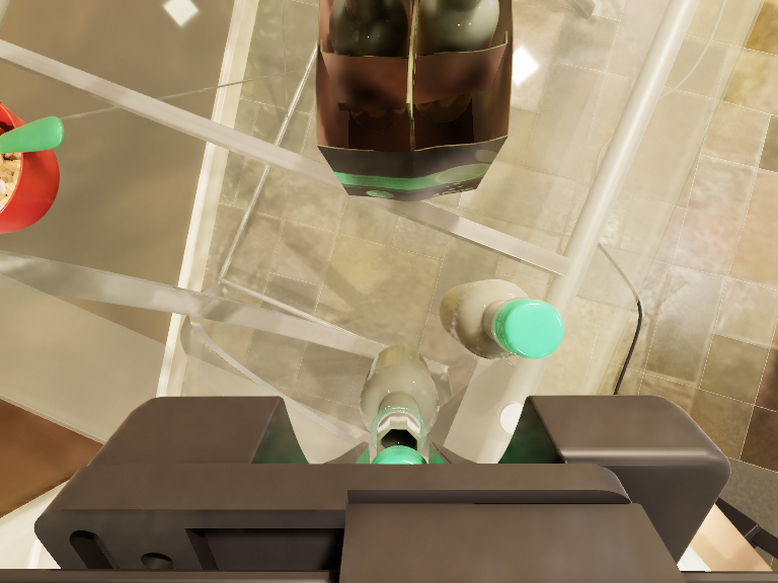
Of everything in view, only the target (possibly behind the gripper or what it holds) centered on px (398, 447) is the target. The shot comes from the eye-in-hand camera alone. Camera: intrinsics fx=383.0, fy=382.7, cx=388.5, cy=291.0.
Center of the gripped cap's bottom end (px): (399, 479)
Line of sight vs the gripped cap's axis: 16°
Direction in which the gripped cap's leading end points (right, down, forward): [0.01, 0.18, 0.98]
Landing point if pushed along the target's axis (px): (399, 467)
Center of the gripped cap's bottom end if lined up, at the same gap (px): (398, 458)
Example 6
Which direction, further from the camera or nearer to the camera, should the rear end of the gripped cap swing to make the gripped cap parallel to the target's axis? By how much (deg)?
10° further
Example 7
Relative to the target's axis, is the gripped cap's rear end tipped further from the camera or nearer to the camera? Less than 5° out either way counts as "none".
Nearer
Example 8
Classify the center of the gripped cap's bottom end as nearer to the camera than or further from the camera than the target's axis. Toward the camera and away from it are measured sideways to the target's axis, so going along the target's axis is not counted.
Further
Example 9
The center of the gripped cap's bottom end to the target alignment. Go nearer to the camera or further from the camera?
Nearer
